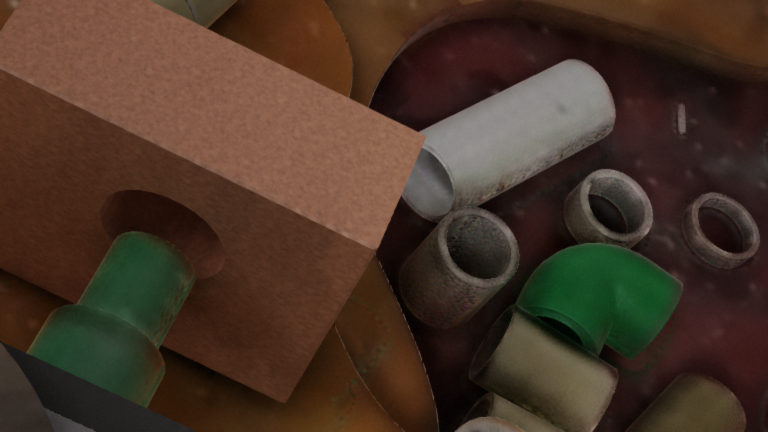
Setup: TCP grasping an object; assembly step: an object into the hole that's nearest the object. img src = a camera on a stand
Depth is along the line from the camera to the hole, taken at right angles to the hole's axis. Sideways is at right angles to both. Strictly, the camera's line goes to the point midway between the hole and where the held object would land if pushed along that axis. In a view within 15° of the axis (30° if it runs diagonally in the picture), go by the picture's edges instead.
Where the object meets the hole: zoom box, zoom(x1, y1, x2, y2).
zoom(50, 140, 330, 420)
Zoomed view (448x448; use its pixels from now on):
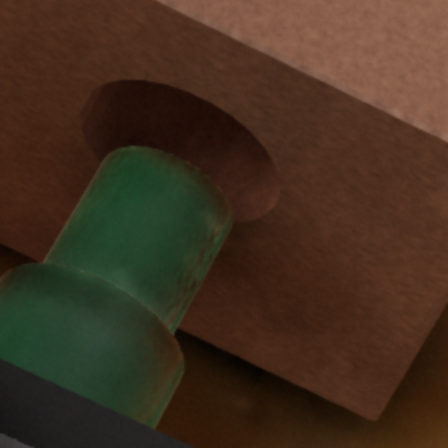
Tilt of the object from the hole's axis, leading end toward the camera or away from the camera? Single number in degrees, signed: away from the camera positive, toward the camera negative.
0
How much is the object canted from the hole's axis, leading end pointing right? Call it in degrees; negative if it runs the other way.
1
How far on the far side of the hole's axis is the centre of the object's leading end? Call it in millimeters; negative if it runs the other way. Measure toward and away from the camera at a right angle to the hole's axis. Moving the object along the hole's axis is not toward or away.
5
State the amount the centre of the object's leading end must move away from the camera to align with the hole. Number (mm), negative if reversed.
-5
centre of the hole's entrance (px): (179, 153)
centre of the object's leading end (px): (169, 191)
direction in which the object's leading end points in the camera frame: [0.34, -0.74, 0.59]
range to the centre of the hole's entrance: 36.0 cm
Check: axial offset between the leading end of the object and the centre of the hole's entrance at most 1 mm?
no
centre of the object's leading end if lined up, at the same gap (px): (170, 170)
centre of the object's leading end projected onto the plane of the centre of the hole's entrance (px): (178, 174)
